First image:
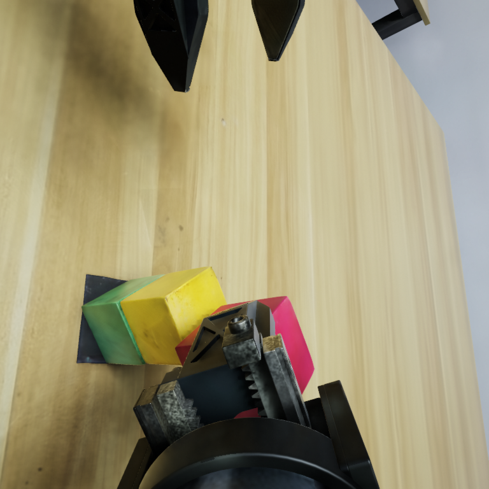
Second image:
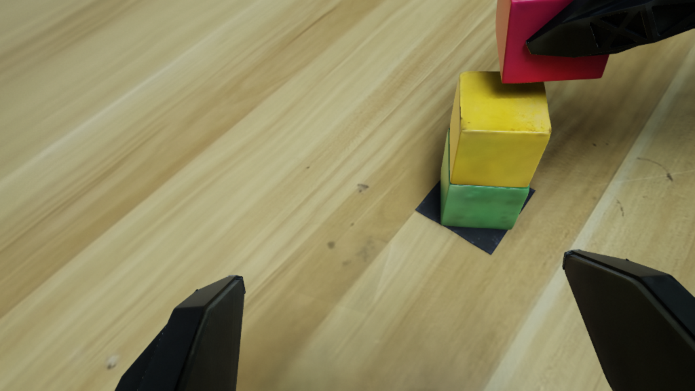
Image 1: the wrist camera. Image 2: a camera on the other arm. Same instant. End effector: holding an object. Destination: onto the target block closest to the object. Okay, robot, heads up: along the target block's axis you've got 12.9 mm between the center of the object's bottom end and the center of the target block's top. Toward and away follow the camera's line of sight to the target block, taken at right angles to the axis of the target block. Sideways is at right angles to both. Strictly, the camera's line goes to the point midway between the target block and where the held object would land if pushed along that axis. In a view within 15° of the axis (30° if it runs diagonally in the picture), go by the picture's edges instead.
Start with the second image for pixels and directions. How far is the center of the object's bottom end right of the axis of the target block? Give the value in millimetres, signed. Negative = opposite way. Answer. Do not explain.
10.4

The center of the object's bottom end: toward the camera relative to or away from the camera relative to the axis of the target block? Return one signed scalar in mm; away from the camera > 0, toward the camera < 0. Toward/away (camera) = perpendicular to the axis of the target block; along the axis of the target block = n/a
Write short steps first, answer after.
The second image: leading end at (544, 51), target block at (503, 99)
The first image: leading end at (213, 360), target block at (203, 313)
Let g be the gap along the axis, d the offset away from the second image's camera, and s the offset to the right in the second image
s ≈ 10.4 mm
In the second image it looks 23.6 mm out along the axis: 0.74 g + 0.67 d - 0.02 s = 23.6
In the first image it looks 22.5 mm across the axis (down is positive): 0.99 d + 0.16 s = 22.5
Solving: g = 13.1 mm, d = 21.0 mm
Final answer: 21.0

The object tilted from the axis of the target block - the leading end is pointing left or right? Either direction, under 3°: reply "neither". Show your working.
Leading end at (544, 51)
20 mm back along its center line: (552, 11)
If it were straight, that would be at (558, 11)
The difference has a component of 5.9 px left
At about 2.59 px/mm, that's 5.9 / 2.59 = 2.3 mm
Its back end leans asin(2.3 / 20) = 7° that way, so its leading end points right
Final answer: right
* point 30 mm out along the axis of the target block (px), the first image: (247, 310)
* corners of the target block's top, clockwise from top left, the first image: (162, 297), (212, 264), (237, 327), (193, 367)
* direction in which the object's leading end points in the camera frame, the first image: [-0.82, 0.19, 0.54]
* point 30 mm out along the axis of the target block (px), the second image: (519, 43)
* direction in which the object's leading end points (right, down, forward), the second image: [0.17, 0.58, 0.80]
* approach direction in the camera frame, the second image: [0.06, 0.57, 0.82]
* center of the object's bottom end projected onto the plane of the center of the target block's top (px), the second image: (536, 74)
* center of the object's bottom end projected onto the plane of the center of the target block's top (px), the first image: (195, 360)

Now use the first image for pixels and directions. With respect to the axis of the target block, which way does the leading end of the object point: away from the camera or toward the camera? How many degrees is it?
toward, 6°

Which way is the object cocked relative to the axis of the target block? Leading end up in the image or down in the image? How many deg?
down, 3°

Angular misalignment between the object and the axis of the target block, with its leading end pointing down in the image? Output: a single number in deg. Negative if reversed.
3
